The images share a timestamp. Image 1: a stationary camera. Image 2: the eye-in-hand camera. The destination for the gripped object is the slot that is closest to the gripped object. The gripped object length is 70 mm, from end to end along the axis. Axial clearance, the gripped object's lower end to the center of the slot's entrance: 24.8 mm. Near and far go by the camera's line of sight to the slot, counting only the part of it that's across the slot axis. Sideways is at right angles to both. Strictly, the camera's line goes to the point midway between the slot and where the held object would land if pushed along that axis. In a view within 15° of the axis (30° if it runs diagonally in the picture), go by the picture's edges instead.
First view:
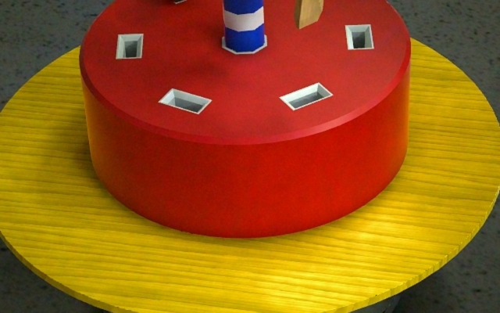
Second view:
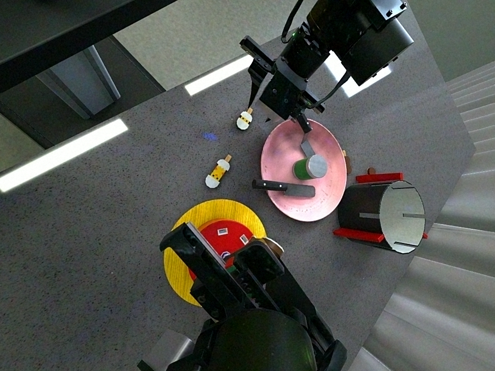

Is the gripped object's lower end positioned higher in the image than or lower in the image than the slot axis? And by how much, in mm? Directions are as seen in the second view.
0.2 mm higher
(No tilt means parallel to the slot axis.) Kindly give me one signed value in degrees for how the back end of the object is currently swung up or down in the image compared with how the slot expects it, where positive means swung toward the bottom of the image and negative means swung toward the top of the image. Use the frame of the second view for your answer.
-7°
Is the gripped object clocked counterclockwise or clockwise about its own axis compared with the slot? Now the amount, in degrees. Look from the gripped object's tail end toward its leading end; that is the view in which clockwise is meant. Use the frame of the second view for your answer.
10° counterclockwise
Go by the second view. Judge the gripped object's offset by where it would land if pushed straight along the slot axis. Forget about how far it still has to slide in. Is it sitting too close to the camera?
Yes
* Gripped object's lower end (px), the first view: (306, 24)
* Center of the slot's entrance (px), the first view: (306, 96)
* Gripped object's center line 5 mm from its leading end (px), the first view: (308, 10)
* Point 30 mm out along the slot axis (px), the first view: (304, 9)
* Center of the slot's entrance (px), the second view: (244, 239)
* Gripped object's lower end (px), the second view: (250, 242)
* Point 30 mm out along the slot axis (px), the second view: (252, 244)
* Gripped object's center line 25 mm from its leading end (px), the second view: (258, 244)
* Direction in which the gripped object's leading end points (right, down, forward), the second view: [-0.39, 0.19, 0.90]
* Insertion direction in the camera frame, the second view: [-0.36, 0.08, 0.93]
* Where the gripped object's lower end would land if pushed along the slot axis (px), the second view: (244, 239)
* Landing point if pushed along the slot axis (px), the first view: (308, 95)
